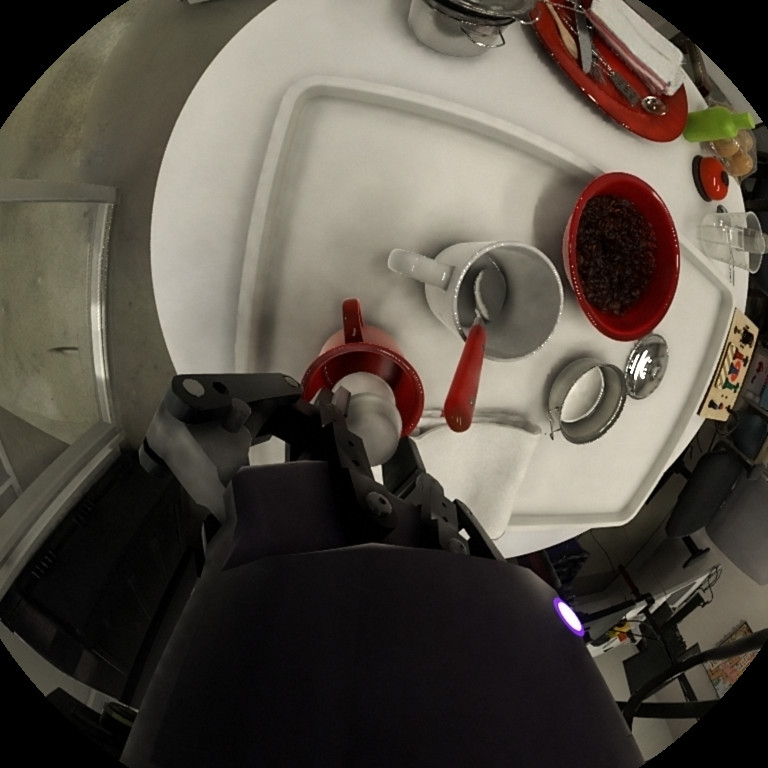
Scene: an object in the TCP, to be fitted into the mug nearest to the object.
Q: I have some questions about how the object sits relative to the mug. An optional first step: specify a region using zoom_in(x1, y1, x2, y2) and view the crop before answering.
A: zoom_in(250, 320, 500, 570)
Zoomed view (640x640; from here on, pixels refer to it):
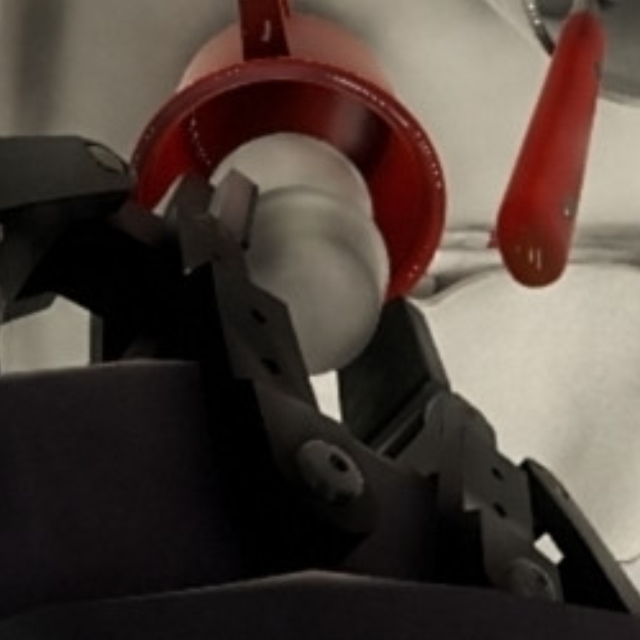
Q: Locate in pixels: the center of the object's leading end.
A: x=286, y=218
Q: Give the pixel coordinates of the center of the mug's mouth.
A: x=285, y=218
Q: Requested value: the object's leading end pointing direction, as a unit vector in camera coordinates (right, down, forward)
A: [-0.11, -0.18, 0.98]
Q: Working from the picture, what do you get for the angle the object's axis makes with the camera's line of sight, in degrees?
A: 14°
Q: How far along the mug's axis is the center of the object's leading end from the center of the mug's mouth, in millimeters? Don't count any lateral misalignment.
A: 10.3 mm
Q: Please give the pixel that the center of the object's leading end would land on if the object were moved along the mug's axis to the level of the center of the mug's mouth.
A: x=286, y=200
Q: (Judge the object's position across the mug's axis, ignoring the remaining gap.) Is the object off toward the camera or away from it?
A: toward
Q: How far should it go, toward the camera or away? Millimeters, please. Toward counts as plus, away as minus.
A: -5.4 mm
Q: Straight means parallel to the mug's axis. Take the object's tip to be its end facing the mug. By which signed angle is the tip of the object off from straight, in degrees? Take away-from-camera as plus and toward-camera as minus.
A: +13°
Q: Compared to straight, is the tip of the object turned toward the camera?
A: No
